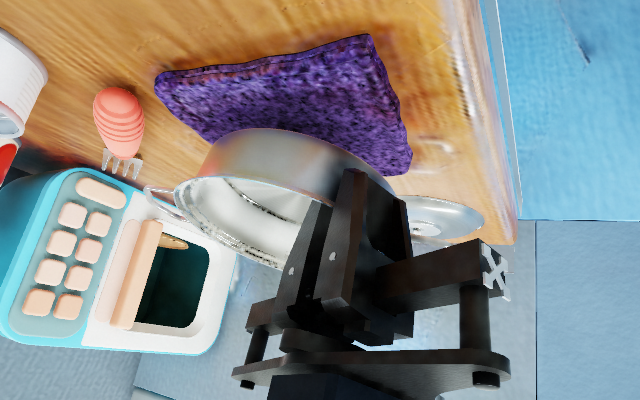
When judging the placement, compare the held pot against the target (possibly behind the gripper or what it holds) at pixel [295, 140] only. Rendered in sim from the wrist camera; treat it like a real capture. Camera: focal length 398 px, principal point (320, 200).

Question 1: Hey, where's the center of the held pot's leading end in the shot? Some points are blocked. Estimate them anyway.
(304, 186)
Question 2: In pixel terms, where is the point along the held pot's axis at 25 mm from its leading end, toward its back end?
(287, 233)
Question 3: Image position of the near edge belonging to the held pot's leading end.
(319, 135)
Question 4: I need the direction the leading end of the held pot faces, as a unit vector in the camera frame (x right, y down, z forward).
[0.29, -0.86, 0.43]
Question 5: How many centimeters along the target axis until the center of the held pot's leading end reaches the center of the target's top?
2.8 cm
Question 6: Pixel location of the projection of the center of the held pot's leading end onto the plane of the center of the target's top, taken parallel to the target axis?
(314, 135)
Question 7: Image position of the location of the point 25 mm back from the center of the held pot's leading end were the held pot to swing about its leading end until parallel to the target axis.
(294, 237)
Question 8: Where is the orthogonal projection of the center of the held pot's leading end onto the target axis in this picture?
(285, 190)
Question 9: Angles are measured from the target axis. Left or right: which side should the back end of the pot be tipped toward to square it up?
Right
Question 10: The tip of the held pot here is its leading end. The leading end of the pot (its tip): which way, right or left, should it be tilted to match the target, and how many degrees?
Left, 8°
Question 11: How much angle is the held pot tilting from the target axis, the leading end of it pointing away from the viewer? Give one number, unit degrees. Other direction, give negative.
6
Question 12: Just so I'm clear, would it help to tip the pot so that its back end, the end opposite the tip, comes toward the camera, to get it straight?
No
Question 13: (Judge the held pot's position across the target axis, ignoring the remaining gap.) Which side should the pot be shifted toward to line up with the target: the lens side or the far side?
the far side
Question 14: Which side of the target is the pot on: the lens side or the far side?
the lens side
